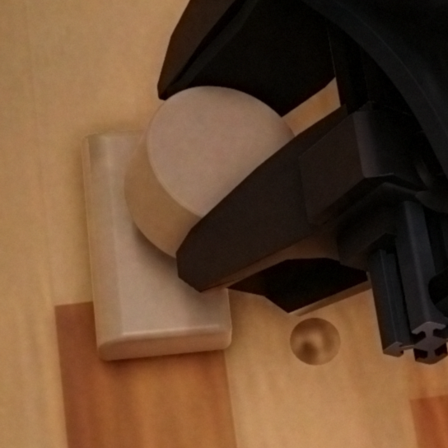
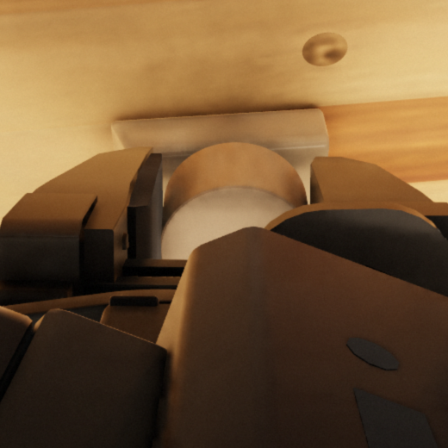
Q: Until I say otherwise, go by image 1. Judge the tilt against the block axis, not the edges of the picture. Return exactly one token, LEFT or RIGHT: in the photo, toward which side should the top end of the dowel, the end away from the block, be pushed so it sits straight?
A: LEFT

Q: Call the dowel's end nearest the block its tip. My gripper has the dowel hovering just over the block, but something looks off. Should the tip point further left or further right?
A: Further right.

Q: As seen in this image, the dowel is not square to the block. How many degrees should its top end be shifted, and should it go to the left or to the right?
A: 17 degrees, to the left

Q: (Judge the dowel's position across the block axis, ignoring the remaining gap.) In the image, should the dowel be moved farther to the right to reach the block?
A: No

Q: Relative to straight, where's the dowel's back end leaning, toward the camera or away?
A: It's leaning away from the camera.

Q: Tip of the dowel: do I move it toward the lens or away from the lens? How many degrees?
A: Away from the lens, 6°

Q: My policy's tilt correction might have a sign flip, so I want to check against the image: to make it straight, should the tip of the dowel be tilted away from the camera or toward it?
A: The tip should be tilted away from the camera.
